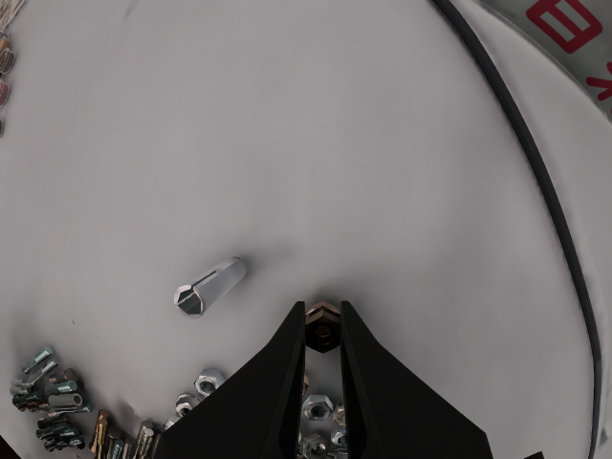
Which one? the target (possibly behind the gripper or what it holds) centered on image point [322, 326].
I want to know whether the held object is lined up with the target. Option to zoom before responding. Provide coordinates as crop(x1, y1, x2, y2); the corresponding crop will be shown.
crop(280, 280, 380, 380)
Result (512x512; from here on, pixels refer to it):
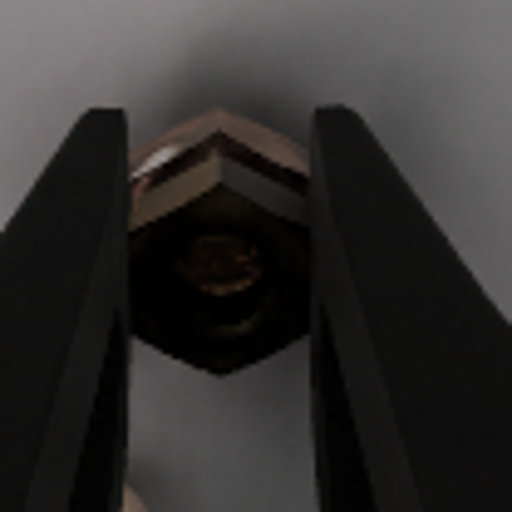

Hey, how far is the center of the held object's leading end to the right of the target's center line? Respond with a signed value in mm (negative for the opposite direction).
0.0
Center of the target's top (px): [220, 237]
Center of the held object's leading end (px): [219, 248]
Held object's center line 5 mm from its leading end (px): [220, 274]
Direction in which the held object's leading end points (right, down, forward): [0.05, -0.08, 1.00]
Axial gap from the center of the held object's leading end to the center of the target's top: 1.3 mm
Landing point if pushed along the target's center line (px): [219, 241]
